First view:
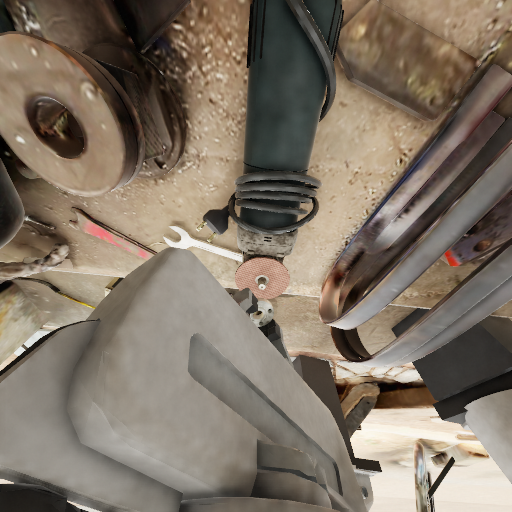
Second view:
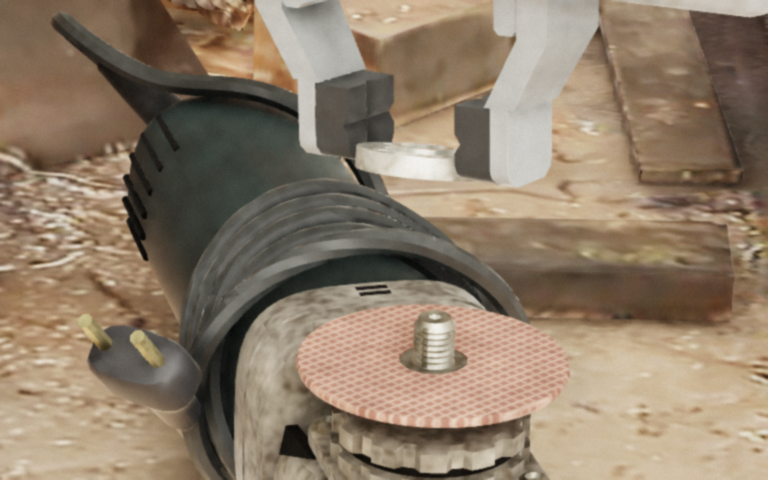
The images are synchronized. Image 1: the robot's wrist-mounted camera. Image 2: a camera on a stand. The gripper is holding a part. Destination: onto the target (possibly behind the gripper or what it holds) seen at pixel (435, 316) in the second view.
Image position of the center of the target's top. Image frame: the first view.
(262, 286)
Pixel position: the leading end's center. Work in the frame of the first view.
(257, 310)
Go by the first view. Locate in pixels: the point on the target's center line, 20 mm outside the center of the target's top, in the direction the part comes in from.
(261, 300)
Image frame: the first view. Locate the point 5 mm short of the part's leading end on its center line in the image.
(258, 314)
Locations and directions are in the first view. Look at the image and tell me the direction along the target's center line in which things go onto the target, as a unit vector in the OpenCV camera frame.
[0.04, -0.56, 0.83]
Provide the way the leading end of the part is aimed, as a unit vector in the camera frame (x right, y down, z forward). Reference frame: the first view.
[-0.12, -0.36, 0.92]
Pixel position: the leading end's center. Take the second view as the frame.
(420, 172)
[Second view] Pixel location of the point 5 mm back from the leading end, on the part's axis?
(422, 150)
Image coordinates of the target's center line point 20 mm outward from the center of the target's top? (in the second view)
(438, 237)
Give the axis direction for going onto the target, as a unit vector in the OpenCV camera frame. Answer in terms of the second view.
[-0.03, 0.92, 0.38]
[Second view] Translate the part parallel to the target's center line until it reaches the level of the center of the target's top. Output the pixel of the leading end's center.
(415, 315)
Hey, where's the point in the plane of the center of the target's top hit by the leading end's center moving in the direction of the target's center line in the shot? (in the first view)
(258, 285)
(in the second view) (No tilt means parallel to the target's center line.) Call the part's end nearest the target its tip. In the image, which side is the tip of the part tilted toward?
Left
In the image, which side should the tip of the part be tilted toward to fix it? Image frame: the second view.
Right
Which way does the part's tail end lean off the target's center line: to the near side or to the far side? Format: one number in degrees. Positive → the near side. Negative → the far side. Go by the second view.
-15
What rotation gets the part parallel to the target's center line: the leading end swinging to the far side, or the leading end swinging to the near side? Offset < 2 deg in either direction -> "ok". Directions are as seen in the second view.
far side
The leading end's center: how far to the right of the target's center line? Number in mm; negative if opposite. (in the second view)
-4.7
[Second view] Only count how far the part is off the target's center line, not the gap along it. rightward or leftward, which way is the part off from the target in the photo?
leftward
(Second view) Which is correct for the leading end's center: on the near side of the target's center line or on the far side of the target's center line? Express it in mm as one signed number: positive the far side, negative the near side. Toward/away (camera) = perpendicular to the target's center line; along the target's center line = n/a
0.6
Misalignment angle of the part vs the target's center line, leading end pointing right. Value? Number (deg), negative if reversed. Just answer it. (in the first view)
-9
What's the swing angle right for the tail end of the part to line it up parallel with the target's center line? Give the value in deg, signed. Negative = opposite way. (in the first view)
-9
